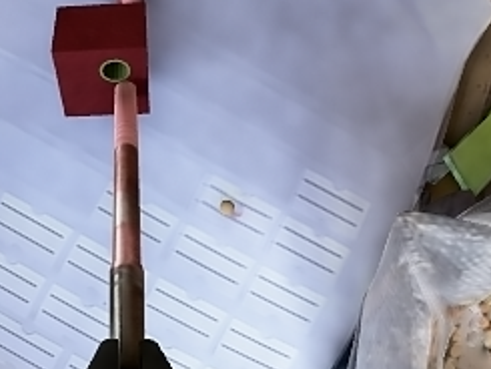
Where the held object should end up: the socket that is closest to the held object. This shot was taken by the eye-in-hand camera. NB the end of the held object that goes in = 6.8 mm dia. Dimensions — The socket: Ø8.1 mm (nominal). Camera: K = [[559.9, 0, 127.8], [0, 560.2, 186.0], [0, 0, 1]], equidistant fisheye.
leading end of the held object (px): (125, 87)
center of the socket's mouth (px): (115, 70)
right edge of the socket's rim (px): (128, 71)
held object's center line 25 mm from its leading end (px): (126, 137)
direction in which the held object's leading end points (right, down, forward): [-0.01, -0.71, 0.70]
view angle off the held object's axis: 35 degrees
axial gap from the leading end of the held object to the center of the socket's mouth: 1 mm
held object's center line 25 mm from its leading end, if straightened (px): (125, 148)
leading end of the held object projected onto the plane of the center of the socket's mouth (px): (125, 84)

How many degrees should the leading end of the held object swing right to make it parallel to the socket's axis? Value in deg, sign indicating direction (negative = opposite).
0

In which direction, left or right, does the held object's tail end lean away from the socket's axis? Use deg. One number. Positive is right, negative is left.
0

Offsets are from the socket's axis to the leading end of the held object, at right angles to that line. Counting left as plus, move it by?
4 mm

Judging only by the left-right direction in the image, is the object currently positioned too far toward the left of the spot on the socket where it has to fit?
No

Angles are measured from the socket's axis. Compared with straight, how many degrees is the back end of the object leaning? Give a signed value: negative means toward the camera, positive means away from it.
-11°

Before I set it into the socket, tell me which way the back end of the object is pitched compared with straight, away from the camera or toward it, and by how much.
Toward the camera by 11°

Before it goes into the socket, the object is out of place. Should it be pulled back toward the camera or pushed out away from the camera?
Pulled back
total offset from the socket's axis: 7 mm
